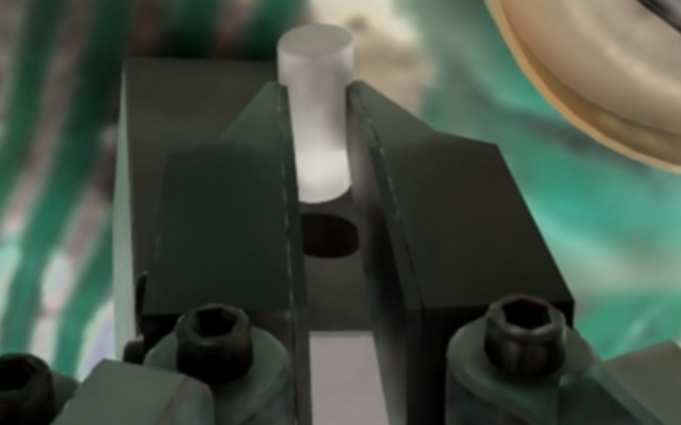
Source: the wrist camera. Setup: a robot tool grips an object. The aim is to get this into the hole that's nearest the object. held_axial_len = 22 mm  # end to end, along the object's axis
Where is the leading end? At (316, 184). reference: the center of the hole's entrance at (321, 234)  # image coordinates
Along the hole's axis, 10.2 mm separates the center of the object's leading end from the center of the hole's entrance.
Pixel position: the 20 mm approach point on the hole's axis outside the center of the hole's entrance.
(342, 113)
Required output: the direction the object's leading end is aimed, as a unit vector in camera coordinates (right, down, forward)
[0.08, 0.89, 0.44]
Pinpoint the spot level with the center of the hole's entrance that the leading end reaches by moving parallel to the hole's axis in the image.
(306, 245)
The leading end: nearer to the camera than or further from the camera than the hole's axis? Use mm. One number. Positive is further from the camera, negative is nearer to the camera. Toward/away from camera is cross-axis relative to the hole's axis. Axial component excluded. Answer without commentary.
-2.9
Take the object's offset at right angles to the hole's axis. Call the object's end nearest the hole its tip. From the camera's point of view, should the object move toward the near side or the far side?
Toward the far side.
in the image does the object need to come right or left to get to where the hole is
right
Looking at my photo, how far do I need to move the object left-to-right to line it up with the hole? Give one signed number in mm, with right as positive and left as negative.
+1.8 mm
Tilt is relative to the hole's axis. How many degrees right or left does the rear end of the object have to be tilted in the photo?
11° right.
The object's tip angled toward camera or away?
away
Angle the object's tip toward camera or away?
toward
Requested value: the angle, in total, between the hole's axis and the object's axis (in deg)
11°
